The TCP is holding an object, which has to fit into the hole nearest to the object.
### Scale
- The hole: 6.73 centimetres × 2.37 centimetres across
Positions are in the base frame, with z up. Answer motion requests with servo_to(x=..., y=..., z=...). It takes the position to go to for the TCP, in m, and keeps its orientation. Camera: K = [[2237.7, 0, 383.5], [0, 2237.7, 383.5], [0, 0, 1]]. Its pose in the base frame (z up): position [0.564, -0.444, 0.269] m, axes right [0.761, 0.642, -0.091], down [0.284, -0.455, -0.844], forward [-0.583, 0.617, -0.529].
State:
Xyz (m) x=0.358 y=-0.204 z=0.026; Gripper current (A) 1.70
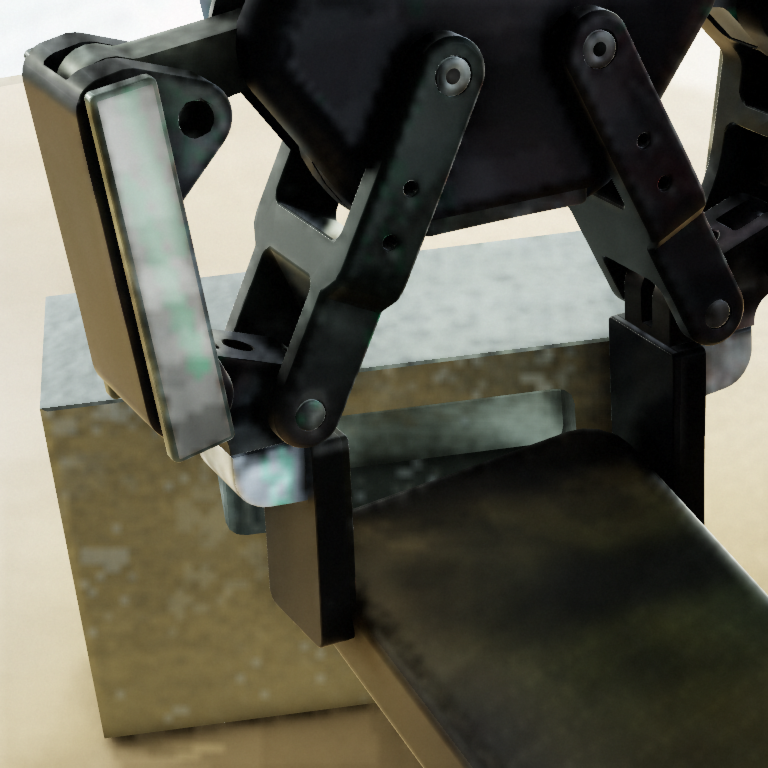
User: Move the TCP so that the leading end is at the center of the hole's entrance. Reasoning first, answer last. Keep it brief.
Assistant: Now at x=0.358 y=-0.204 z=0.026
Move by x=-0.017 y=0.004 z=0.001
x: 0.358 - 0.017 = 0.341
y: -0.204 + 0.004 = -0.200
z: 0.026 + 0.001 = 0.027
=> servo_to(x=0.341, y=-0.200, z=0.027)
